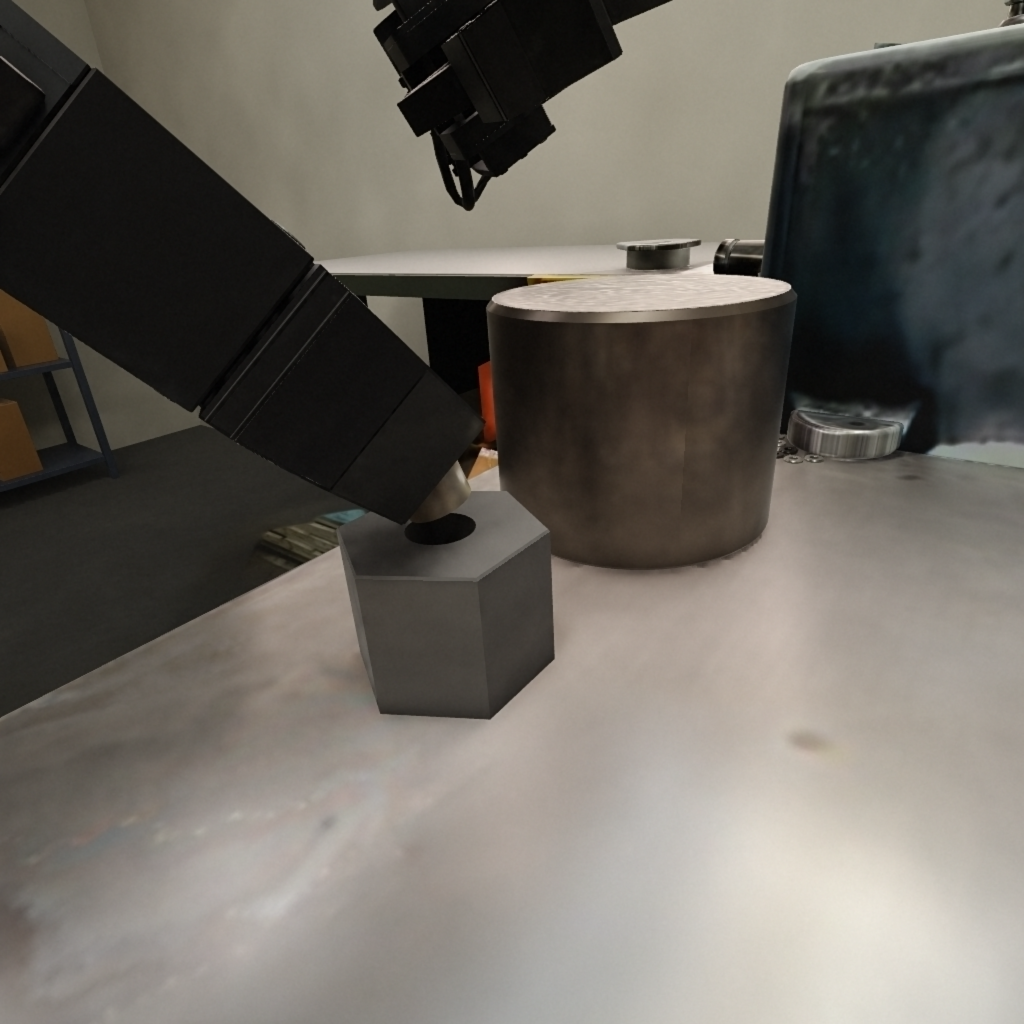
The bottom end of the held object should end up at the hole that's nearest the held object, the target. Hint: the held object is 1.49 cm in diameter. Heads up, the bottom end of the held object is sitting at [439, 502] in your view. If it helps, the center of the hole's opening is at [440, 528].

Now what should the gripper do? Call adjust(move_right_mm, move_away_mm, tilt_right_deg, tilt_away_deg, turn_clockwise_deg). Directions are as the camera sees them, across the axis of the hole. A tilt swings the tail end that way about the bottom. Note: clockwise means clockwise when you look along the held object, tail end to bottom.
adjust(-0.5, -0.1, 19, 2, 0)
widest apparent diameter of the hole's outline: 72 px
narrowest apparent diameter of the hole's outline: 31 px
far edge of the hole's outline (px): [438, 513]
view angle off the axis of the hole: 64 deg
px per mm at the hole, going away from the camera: 2.0

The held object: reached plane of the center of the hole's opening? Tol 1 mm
no
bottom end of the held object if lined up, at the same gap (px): [437, 502]
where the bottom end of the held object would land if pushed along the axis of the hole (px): [442, 527]
